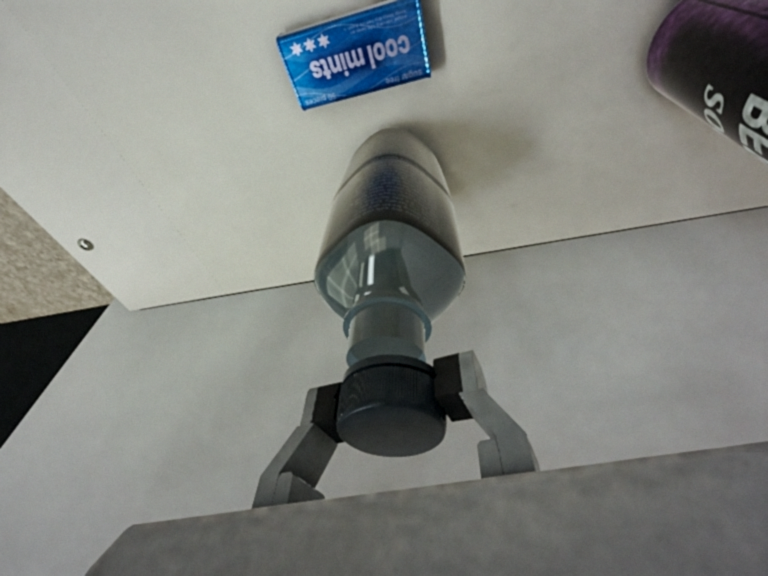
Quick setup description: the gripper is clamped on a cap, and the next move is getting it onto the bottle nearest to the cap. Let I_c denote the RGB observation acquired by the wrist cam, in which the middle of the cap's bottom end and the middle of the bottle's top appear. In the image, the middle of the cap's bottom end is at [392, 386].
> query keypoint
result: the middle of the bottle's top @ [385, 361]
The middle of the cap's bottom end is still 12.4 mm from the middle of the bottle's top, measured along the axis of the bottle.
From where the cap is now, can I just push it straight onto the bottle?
Not yet. Tilt the cap's back end 2° further from the camera, pivoting on its leading end. Move the cap 3.0 mm to the left and 1.5 mm further from the camera. Then slide it straight on.
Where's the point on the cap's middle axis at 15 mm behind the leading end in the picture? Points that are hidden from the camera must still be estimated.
[391, 423]
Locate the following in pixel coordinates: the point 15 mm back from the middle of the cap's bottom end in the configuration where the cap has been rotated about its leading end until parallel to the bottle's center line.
[392, 424]
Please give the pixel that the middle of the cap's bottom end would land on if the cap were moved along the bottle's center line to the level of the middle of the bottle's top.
[393, 359]
